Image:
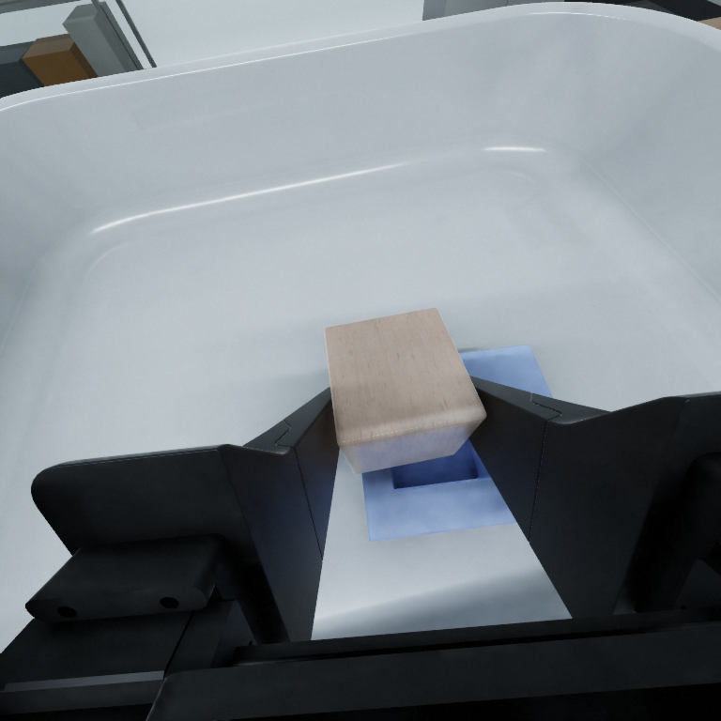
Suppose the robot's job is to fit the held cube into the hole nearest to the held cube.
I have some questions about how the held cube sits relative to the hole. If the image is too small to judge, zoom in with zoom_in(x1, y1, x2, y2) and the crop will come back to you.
zoom_in(220, 170, 600, 550)
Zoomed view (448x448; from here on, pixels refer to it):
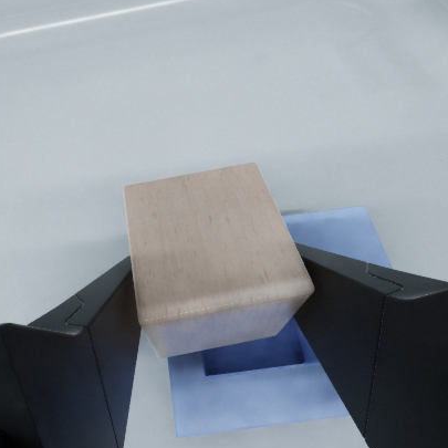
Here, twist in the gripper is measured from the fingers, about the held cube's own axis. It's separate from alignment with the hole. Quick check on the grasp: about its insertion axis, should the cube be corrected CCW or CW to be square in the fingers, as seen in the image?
CW
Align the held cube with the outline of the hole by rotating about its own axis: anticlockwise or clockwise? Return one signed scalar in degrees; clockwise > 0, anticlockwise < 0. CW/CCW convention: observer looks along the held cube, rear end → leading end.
3.6
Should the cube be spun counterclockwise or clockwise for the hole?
Clockwise
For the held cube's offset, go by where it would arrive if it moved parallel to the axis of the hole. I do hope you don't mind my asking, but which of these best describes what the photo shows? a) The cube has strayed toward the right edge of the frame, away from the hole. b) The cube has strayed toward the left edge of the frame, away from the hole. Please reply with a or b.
b
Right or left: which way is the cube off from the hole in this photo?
It's off to the left.
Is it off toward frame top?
Yes
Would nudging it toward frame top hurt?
Yes
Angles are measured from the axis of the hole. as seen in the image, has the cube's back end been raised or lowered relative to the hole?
it's been raised.
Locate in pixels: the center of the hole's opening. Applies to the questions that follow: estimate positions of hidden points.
(252, 306)
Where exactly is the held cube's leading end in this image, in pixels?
(203, 289)
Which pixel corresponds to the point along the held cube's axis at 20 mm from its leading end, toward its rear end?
(204, 267)
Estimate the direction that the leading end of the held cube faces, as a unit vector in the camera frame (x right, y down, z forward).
[0.08, 0.55, 0.83]
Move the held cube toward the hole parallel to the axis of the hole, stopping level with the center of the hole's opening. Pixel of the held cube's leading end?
(201, 295)
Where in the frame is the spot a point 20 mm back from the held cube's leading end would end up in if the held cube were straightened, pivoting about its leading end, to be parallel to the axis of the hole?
(206, 276)
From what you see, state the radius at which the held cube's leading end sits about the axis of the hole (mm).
22.2
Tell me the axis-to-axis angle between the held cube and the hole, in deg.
9.1
